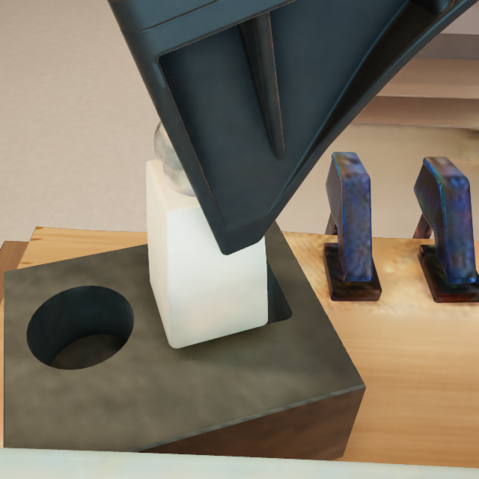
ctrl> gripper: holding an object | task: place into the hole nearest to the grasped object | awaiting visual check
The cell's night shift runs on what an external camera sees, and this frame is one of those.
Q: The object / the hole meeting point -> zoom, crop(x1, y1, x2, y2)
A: crop(100, 140, 360, 400)
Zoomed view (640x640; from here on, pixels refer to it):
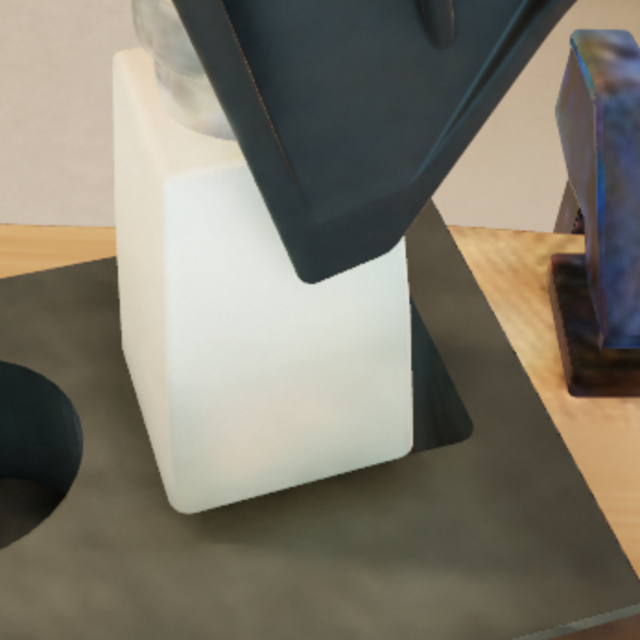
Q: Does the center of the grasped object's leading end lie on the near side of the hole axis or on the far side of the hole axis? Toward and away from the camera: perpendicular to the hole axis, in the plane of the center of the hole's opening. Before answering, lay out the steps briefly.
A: Bottom at (263, 396), hole at (322, 372)
Gap along the axis ≈ 3.3 mm
Pushed straight in, it lands at (263, 411)
Its miss has a component of 37.5 px to the near side
Scale that way ≈ 5.03 px/mm
Offset = 37.5 / 5.03 = 7.5 mm
Answer: near side
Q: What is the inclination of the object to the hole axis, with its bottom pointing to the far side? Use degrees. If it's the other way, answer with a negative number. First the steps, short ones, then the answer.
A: If it were straight, the object would be seen about 40° from end-on
It's seen about 41° from end-on
Its upper end leans 41 - 40 = 1° to the far side, so its bottom points to the near side
Answer: -1
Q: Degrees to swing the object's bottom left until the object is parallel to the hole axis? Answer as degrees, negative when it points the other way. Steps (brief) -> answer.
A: Bottom at (263, 396)
30 mm back along its center line: (256, 247)
If it were straight, that would be at (258, 250)
The difference has a component of 2.4 px left
At about 7.53 px/mm, that's 2.4 / 7.53 = 0.3 mm
Its upper end leans asin(0.3 / 30) = 1° that way, so its bottom points right
Answer: 1
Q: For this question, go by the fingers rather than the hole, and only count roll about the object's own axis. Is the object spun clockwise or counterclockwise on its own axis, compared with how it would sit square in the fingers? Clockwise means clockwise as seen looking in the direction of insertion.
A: counterclockwise
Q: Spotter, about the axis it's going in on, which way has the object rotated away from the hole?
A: Counterclockwise
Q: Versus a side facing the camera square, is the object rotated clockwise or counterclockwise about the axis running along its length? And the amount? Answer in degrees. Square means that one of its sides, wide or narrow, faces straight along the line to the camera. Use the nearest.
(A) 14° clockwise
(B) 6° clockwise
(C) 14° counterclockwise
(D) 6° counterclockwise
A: C
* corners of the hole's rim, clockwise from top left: (177, 313), (397, 268), (480, 437), (234, 496)
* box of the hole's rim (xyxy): [177, 268, 480, 496]
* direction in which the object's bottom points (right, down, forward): [-0.01, 0.74, 0.67]
